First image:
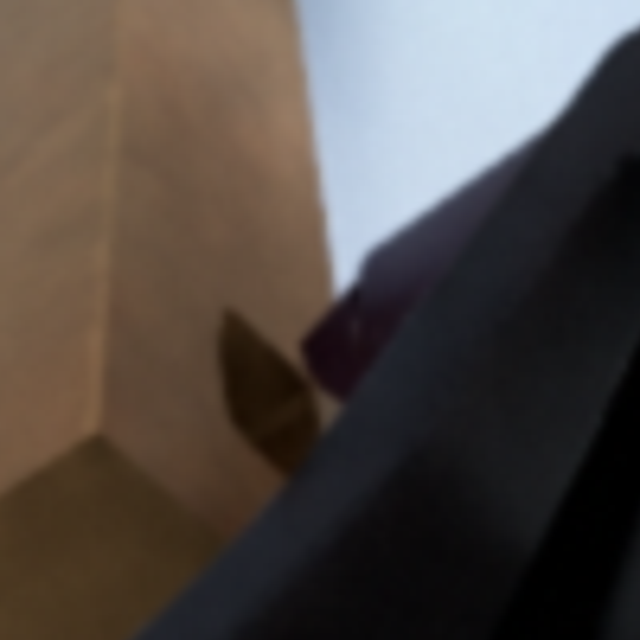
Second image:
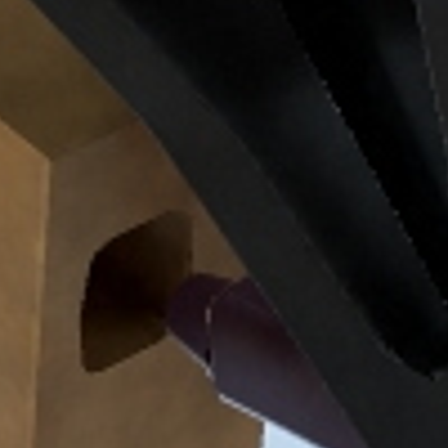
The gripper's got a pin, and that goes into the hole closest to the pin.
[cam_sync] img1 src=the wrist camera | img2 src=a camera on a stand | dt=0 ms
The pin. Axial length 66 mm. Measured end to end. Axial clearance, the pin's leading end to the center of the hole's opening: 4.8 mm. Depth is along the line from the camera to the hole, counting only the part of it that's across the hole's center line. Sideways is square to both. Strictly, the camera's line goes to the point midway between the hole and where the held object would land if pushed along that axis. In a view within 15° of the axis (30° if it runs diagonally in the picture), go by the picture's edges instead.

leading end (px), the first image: (333, 370)
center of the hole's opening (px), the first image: (274, 404)
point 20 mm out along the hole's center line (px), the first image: (548, 222)
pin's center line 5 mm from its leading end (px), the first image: (397, 326)
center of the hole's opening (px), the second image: (136, 291)
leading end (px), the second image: (190, 304)
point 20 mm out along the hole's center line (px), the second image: (322, 446)
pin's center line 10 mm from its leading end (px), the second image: (295, 357)
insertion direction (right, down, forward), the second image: [-0.62, -0.53, 0.58]
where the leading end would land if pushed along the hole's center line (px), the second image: (146, 268)
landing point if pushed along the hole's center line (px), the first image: (267, 414)
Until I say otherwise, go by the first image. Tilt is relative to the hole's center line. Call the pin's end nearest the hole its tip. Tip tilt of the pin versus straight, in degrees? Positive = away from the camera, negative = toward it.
+11°
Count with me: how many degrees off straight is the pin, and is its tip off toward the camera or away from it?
11 degrees, away from the camera.
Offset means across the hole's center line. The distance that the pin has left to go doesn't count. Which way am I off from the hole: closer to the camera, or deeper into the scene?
Closer to the camera.
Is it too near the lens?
Yes
